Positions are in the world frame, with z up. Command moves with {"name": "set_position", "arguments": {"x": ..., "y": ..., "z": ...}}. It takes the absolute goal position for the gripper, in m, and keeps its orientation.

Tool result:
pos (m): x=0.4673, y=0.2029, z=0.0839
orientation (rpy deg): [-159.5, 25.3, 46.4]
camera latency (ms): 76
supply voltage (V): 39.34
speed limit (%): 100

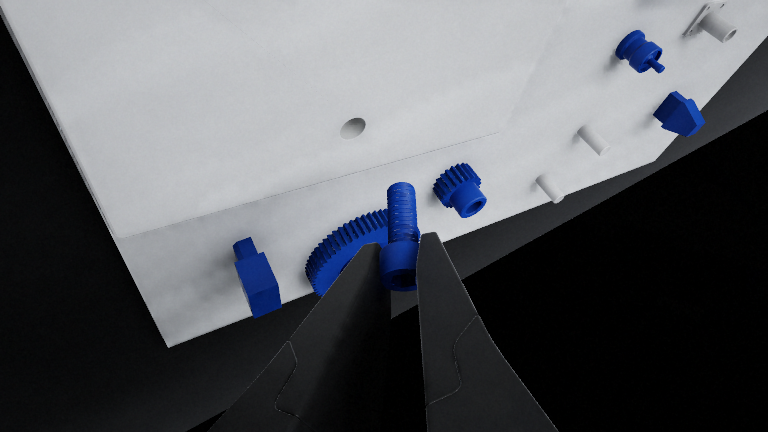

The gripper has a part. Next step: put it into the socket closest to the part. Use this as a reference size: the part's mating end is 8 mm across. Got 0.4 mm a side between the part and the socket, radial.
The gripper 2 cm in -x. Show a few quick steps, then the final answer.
Now at x=0.4673, y=0.2029, z=0.0839
Move by x=-0.0200, y=0.0000, z=0.0000
x: 0.4673 - 0.0200 = 0.4473
y: 0.2029 + 0.0000 = 0.2029
z: 0.0839 + 0.0000 = 0.0839
=> {"name": "set_position", "arguments": {"x": 0.4473, "y": 0.2029, "z": 0.0839}}
